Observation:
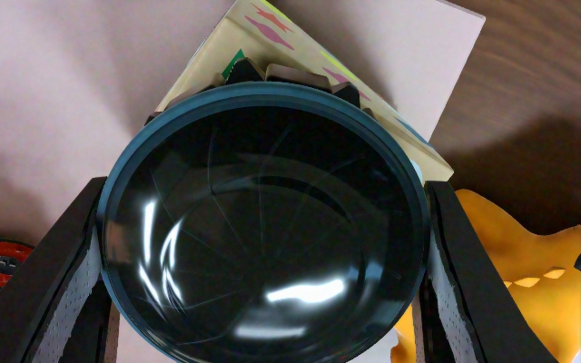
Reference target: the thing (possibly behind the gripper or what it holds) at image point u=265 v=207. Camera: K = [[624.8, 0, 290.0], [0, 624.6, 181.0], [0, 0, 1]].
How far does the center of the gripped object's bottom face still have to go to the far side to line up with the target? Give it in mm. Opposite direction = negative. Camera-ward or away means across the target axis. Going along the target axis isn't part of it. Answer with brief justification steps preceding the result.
Leading end at [267, 193], target at [265, 207]
Gap along the axis ≈ 5.4 mm
Pushed straight on, it lands at [267, 183]
Its miss has a component of 24.2 px to the near side
Scale that way ≈ 4.56 px/mm
Offset = 24.2 / 4.56 = 5.3 mm
=> 5.3
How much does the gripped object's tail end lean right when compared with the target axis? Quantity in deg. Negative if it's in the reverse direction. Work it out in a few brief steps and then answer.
Leading end at [267, 193]
30 mm back along its center line: [263, 270]
If it were straight, that would be at [267, 270]
The difference has a component of 4.0 px left
At about 6.74 px/mm, that's 4.0 / 6.74 = 0.6 mm
Its tail end leans asin(0.6 / 30) = 1° that way, so its leading end points right
=> -1
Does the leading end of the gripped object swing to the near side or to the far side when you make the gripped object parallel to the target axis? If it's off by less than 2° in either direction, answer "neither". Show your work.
Leading end at [267, 193]
30 mm back along its center line: [263, 270]
If it were straight, that would be at [267, 270]
The difference has a component of 0.8 px to the far side
At about 5.94 px/mm, that's 0.8 / 5.94 = 0.1 mm
Its tail end leans asin(0.1 / 30) = 0° that way
=> neither
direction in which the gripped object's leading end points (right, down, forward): [-0.01, -0.36, 0.93]
